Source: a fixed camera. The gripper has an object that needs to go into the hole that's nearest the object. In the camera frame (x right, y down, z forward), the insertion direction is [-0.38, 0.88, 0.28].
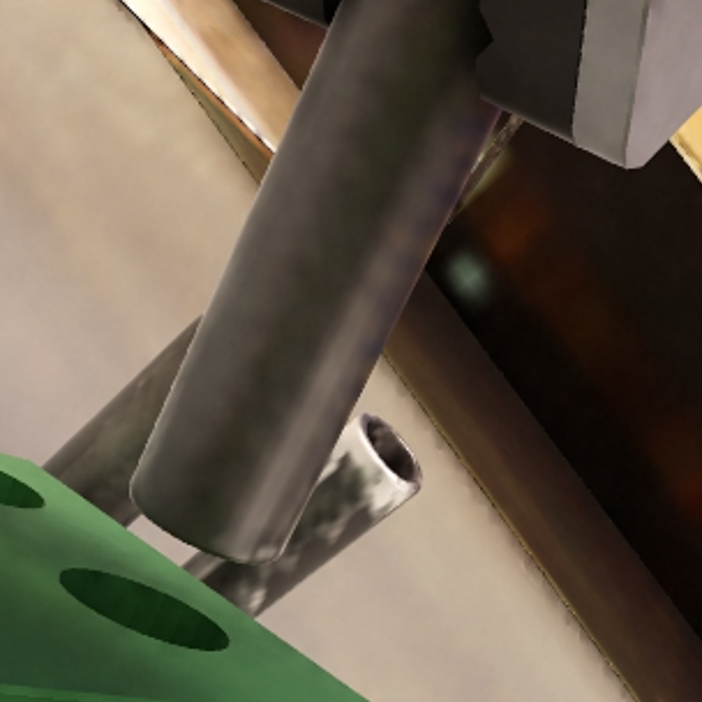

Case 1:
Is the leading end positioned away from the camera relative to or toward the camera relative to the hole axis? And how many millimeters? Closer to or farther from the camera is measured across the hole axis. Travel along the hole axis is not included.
1 mm away
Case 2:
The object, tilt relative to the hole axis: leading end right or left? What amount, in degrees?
2 deg left
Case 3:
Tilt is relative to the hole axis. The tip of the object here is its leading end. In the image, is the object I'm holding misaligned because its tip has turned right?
No
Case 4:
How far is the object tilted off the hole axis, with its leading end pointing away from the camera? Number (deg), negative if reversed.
8
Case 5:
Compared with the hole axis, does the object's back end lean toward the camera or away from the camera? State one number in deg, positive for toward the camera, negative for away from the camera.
8
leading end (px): [202, 524]
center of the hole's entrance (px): [144, 608]
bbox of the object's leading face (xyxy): [125, 483, 278, 568]
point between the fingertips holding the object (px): [459, 42]
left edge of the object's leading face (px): [126, 489]
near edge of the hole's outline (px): [134, 631]
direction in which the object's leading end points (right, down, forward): [-0.40, 0.82, 0.41]
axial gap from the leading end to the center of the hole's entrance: 10 mm
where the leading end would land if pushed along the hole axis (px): [164, 615]
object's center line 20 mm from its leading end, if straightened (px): [281, 336]
